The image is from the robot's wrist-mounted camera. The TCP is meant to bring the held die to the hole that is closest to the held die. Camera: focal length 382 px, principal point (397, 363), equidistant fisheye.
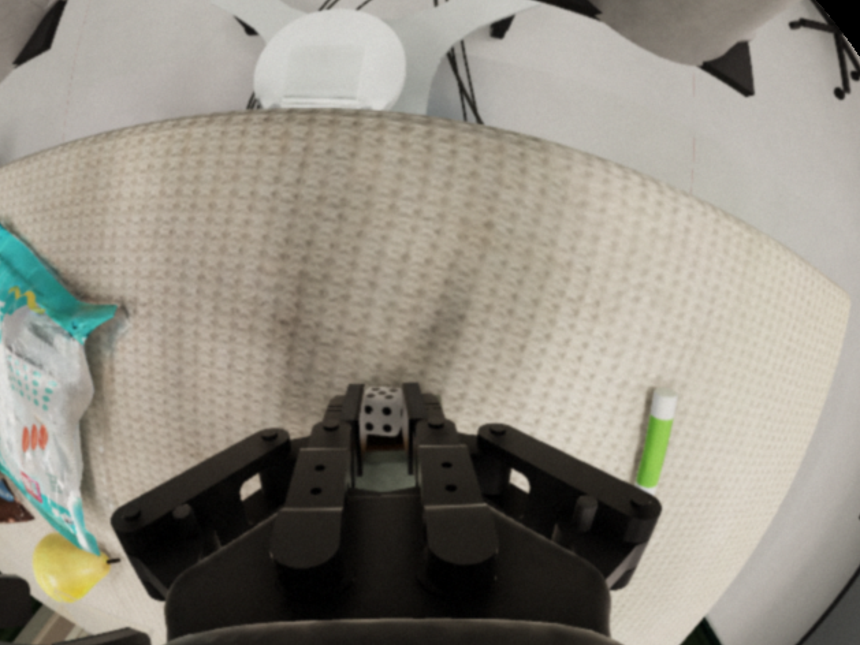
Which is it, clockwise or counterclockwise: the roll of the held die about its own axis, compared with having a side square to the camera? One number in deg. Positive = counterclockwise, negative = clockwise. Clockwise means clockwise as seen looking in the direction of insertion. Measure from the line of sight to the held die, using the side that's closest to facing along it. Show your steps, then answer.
Across its leading end, its midline runs from (365, 426) to (401, 429)
Square to the camera, that would run from (364, 428) to (401, 427)
So it's rolled about 15° clockwise
Answer: -15

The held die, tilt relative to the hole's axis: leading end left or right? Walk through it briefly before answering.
Leading end at (383, 428)
10 mm back along its center line: (382, 406)
If it were straight, that would be at (380, 406)
The difference has a component of 1.7 px right
At about 2.46 px/mm, that's 1.7 / 2.46 = 0.7 mm
Its back end leans asin(0.7 / 10) = 4° that way, so its leading end points left
Answer: Left

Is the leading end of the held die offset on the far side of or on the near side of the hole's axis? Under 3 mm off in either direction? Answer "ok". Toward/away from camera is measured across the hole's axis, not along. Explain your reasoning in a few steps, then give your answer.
Leading end at (383, 428), hole at (383, 437)
Gap along the axis ≈ 4.1 mm
Pushed straight in, it lands at (384, 436)
Its miss has a component of 0.5 px to the far side
Scale that way ≈ 1.13 px/mm
Offset = 0.5 / 1.13 = 0.4 mm
Answer: ok

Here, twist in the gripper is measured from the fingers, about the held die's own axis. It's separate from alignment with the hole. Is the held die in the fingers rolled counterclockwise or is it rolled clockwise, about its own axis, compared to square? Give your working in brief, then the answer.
Across its leading end, its midline runs from (365, 426) to (401, 429)
Square in the fingers, that would run from (364, 428) to (401, 427)
So it's rolled about 14° clockwise
Answer: Clockwise

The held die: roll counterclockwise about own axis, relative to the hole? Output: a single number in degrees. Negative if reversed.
-10
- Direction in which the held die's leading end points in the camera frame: [0.01, 0.95, 0.30]
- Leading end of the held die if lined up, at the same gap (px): (382, 428)
